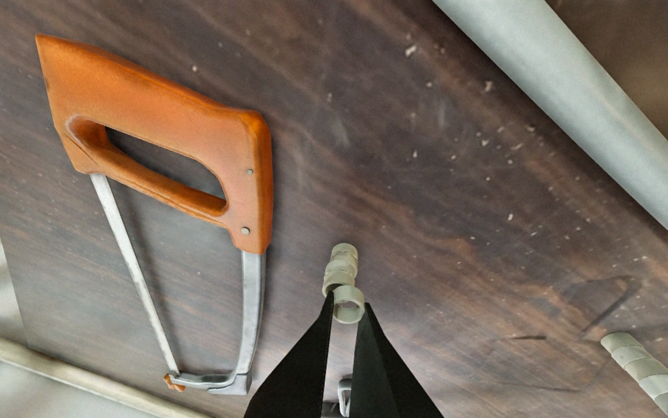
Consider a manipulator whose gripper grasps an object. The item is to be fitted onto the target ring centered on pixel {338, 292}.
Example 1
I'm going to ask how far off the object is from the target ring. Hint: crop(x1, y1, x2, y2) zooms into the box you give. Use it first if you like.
crop(310, 250, 410, 350)
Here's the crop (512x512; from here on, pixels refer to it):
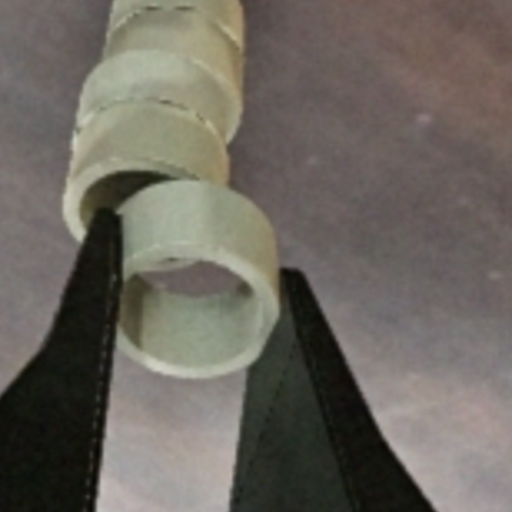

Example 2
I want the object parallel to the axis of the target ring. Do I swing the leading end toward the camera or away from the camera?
Toward

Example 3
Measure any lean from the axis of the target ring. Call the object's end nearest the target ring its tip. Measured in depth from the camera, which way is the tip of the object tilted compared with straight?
Away from the camera

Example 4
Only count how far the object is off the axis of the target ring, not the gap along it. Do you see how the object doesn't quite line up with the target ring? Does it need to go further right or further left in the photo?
It needs to go further left.

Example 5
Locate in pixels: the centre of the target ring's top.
[143, 217]

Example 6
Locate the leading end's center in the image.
[191, 245]

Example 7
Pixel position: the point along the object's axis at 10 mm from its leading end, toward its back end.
[189, 311]

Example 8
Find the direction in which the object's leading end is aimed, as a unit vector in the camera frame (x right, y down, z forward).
[0.09, -0.38, 0.92]

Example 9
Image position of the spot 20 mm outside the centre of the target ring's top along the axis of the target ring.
[128, 363]

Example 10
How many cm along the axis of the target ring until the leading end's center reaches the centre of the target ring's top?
0.3 cm

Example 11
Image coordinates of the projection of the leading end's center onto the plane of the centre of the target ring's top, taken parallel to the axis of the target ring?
[192, 223]

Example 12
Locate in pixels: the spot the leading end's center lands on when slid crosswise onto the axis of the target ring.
[141, 239]

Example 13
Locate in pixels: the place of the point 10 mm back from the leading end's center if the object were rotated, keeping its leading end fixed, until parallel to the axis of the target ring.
[187, 317]

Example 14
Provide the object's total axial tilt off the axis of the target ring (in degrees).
6
